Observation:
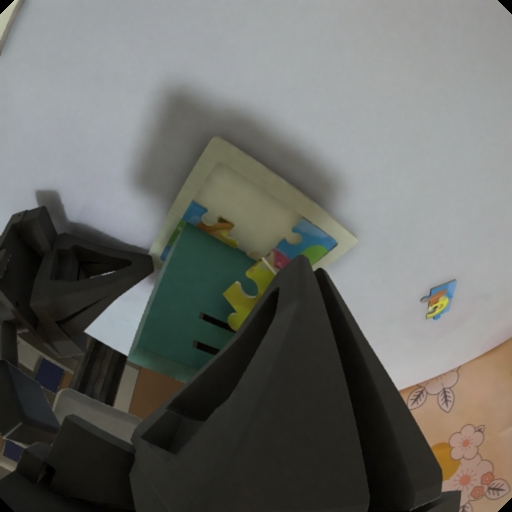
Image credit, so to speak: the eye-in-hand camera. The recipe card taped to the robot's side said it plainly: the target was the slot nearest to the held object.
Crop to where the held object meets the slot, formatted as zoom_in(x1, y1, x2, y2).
zoom_in(170, 270, 270, 370)
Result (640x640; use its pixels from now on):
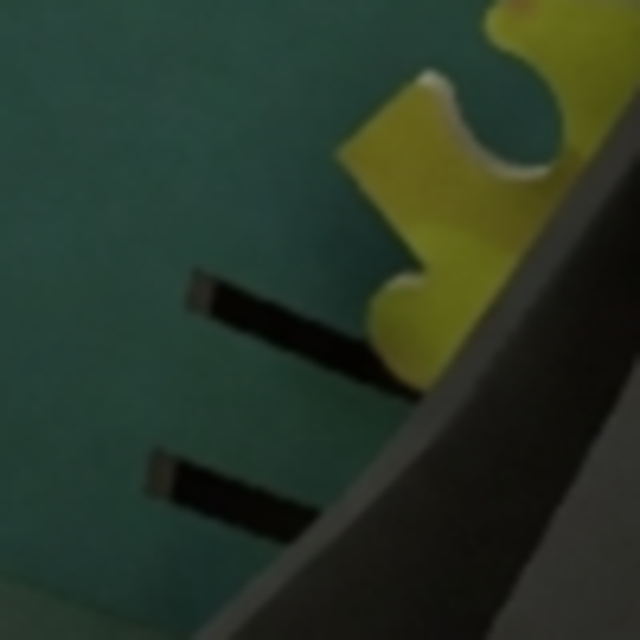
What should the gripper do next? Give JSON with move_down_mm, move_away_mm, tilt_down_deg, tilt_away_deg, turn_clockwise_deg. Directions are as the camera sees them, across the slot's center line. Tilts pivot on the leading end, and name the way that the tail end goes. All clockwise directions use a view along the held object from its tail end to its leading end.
{"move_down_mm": 0.5, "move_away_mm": -0.4, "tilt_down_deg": 0, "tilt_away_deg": -1, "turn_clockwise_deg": -34}
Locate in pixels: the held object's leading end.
(393, 358)
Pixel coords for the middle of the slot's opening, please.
(386, 372)
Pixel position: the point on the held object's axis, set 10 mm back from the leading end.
(466, 306)
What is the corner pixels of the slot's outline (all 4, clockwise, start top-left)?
(216, 278), (547, 417), (545, 453), (207, 316)
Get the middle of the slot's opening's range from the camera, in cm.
12.2 cm
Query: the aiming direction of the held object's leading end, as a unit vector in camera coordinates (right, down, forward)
[-0.60, 0.57, 0.56]
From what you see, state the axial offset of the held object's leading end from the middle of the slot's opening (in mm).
1.2
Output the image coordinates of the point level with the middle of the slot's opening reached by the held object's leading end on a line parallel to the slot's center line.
(385, 364)
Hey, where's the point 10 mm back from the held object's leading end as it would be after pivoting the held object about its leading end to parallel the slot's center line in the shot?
(466, 307)
